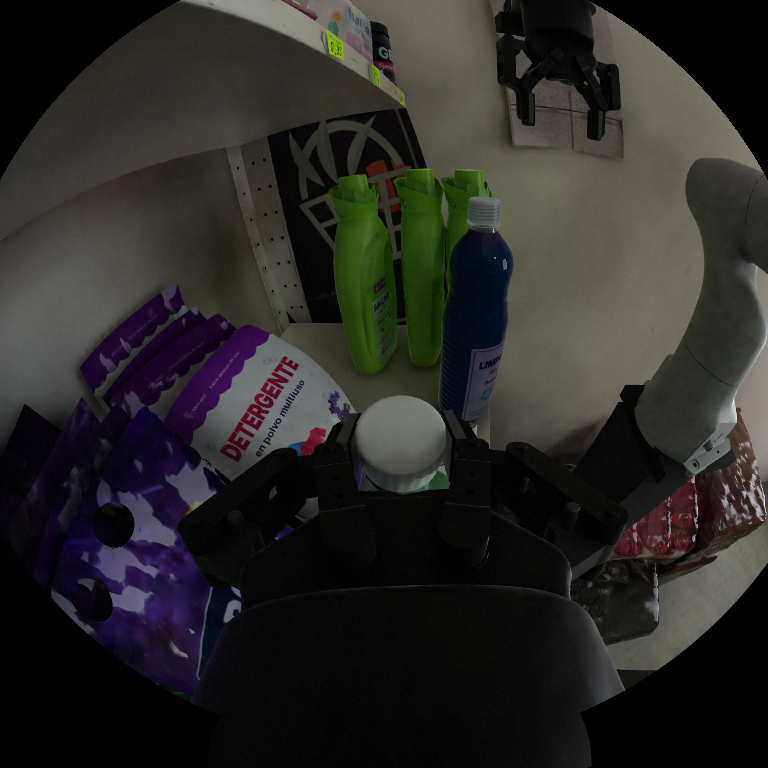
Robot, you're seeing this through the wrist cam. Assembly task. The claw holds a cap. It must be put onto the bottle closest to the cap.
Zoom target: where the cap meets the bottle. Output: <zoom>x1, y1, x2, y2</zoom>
<zoom>360, 390, 480, 510</zoom>
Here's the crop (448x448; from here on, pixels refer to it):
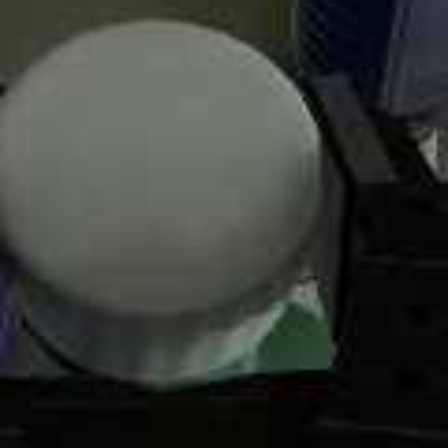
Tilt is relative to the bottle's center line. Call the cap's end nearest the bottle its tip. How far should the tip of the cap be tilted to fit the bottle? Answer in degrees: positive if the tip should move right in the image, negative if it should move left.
+2°
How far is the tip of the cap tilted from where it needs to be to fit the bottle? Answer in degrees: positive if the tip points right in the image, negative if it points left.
-2°
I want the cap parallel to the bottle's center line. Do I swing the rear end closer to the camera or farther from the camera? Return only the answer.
Farther
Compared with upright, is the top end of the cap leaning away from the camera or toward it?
toward
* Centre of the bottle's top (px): (136, 275)
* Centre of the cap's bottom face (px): (152, 247)
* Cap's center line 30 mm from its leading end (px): (154, 168)
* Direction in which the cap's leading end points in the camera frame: [0.04, 0.54, 0.84]
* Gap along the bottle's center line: 7.9 mm
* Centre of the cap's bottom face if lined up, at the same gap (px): (132, 248)
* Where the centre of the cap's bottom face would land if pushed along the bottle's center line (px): (155, 274)
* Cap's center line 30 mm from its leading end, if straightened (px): (138, 121)
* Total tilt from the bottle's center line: 14°
